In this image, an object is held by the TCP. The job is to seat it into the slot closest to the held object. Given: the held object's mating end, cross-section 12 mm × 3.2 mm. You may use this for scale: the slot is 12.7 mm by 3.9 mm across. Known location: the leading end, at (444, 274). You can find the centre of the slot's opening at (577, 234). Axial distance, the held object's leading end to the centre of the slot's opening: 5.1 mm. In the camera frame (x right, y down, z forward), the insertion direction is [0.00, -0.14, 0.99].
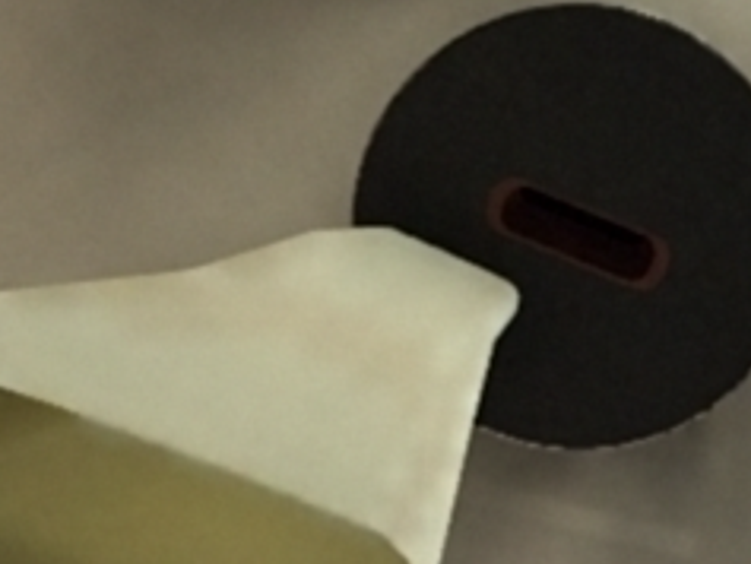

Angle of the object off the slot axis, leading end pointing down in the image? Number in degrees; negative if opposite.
11

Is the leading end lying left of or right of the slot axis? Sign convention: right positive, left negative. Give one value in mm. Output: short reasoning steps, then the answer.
Leading end at (444, 274), slot at (577, 234)
Gap along the axis ≈ 5.1 mm
Pushed straight in, it lands at (454, 260)
Its miss has a component of 123.8 px left
Scale that way ≈ 12.66 px/mm
Offset = 123.8 / 12.66 = 9.8 mm
So: -9.8

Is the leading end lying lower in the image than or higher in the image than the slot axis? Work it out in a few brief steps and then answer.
Leading end at (444, 274), slot at (577, 234)
Gap along the axis ≈ 5.1 mm
Pushed straight in, it lands at (454, 260)
Its miss has a component of 26.3 px down in the image
Scale that way ≈ 12.43 px/mm
Offset = 26.3 / 12.43 = 2.1 mm
So: Lower

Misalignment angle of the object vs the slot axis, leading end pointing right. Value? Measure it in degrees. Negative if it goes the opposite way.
-3
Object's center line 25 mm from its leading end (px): (395, 286)
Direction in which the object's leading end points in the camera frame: [-0.06, 0.06, 1.00]
